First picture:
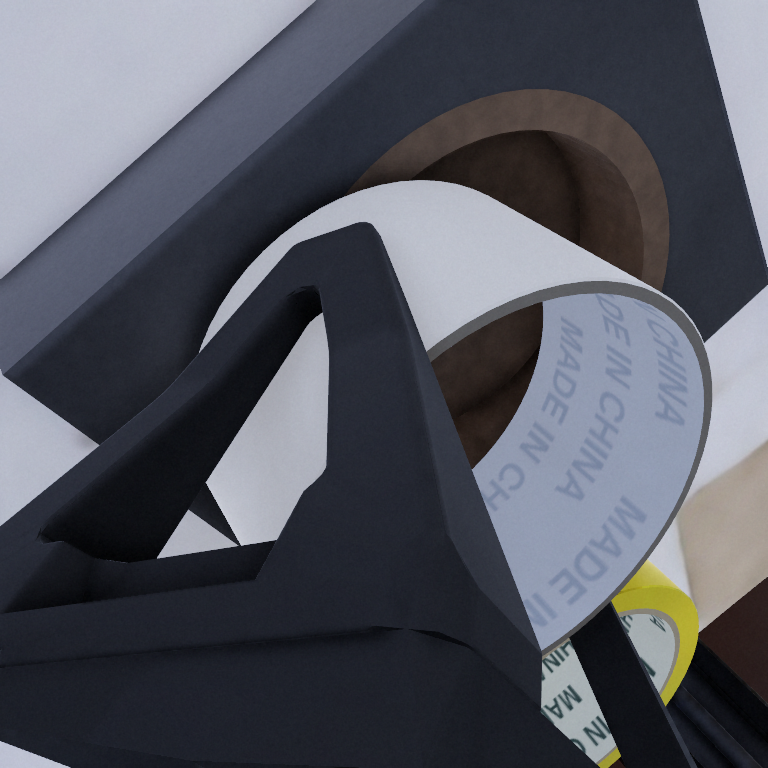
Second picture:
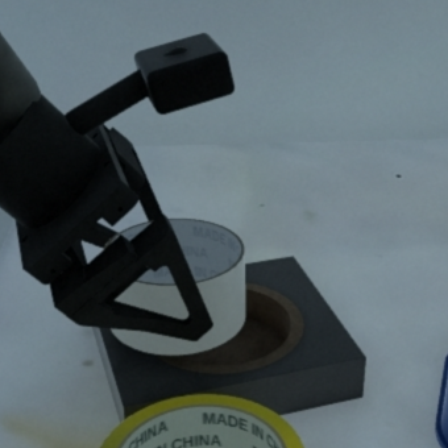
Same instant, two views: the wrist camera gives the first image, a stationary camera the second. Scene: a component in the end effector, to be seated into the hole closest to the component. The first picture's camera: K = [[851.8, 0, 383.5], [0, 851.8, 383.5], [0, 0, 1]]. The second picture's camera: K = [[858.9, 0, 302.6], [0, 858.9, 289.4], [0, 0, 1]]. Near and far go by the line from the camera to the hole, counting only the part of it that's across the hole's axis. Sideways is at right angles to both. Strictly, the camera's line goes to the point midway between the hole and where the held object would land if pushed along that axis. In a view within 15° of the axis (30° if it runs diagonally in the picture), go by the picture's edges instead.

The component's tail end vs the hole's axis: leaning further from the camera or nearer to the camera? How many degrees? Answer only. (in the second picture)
1 degree further

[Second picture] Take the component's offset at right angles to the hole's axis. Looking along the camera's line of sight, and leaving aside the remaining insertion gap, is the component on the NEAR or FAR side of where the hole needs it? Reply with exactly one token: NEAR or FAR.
FAR

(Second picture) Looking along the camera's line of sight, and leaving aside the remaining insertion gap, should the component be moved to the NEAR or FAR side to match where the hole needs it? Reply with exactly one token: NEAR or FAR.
NEAR

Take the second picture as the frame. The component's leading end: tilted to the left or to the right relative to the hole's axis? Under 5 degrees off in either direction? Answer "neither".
neither
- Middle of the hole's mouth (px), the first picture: [491, 326]
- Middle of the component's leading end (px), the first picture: [387, 379]
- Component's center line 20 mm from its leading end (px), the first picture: [439, 431]
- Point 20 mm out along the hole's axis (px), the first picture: [549, 372]
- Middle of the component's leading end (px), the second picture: [177, 316]
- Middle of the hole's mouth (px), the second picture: [222, 323]
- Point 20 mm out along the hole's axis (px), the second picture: [221, 295]
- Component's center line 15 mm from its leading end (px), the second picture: [176, 294]
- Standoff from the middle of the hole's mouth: 3.0 mm
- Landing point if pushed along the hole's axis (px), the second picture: [178, 320]
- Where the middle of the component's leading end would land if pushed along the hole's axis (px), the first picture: [380, 372]
